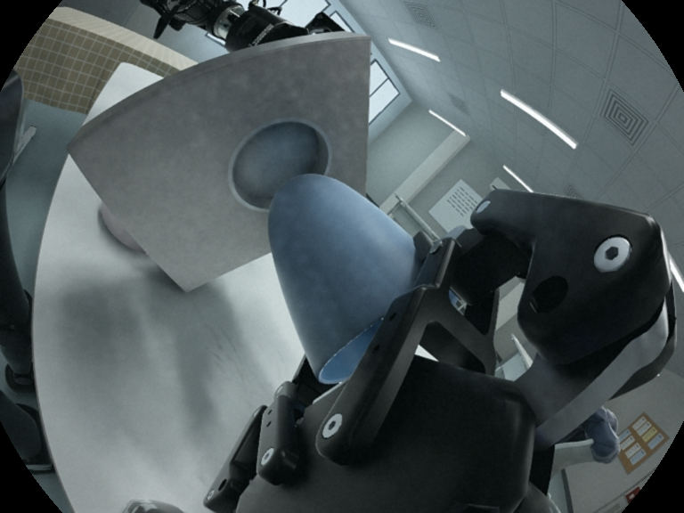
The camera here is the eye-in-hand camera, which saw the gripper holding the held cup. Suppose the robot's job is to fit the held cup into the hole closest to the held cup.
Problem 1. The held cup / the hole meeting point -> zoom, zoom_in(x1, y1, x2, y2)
zoom_in(150, 80, 450, 380)
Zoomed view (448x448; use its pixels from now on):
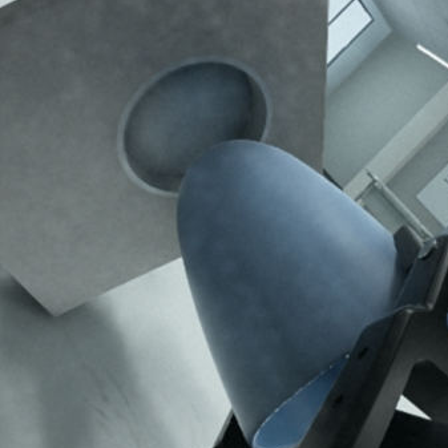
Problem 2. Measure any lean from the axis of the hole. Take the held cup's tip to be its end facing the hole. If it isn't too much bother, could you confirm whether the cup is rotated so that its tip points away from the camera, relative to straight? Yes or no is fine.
Yes
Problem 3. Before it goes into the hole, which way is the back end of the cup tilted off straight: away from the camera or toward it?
The back end is tilted 5° toward the camera.
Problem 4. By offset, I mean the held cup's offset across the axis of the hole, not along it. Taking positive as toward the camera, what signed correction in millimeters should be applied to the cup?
+32.1 mm
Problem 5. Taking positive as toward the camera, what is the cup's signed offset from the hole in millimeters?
-32.1 mm
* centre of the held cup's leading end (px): (228, 184)
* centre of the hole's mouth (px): (198, 132)
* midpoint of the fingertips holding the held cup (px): (339, 323)
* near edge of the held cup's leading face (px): (205, 148)
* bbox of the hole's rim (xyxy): [123, 61, 266, 192]
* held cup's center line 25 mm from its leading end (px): (250, 217)
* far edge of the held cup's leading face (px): (248, 214)
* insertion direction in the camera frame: [-0.48, -0.72, 0.50]
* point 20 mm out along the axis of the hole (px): (215, 159)
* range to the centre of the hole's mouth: 16.2 cm
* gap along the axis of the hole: 3.2 mm
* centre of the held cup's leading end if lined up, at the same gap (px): (201, 136)
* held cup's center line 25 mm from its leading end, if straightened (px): (251, 220)
